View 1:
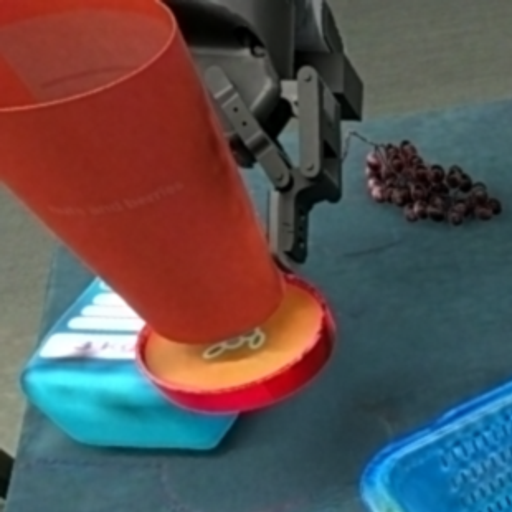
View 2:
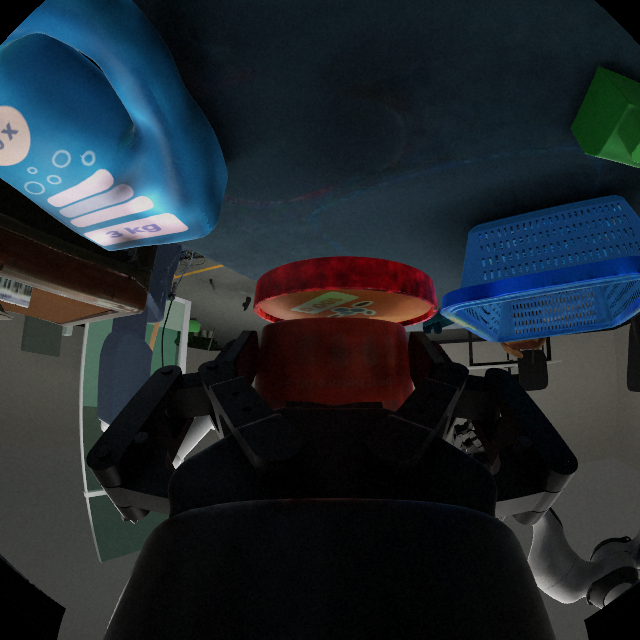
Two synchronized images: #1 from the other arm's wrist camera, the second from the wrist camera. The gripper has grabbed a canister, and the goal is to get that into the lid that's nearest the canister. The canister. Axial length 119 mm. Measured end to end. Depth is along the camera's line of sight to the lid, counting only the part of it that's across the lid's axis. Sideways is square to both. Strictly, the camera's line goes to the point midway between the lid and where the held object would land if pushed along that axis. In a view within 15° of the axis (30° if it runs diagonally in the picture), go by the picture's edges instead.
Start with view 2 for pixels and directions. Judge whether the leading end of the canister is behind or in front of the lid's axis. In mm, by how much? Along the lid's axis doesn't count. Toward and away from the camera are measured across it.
in front, 11.5 mm
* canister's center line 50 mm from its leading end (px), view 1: [158, 213]
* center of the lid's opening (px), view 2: [345, 316]

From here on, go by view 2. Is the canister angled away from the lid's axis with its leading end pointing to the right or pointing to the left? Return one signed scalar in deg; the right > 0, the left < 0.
-1
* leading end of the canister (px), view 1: [217, 299]
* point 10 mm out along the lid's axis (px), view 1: [221, 312]
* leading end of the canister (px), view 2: [333, 329]
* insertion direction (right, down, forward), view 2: [0.02, -0.98, 0.20]
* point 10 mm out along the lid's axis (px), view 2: [345, 331]
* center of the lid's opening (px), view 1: [232, 327]

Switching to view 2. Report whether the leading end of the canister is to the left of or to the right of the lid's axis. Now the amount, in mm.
left, 6.9 mm

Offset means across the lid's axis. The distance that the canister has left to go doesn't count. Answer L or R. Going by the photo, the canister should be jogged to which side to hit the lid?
R

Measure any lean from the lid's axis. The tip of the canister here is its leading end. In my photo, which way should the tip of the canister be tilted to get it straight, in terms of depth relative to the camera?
Away from the camera
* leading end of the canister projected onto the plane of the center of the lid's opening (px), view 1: [228, 315]
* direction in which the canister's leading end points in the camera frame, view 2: [0.01, -0.98, 0.17]
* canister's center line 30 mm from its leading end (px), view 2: [333, 380]
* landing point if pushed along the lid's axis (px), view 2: [334, 311]
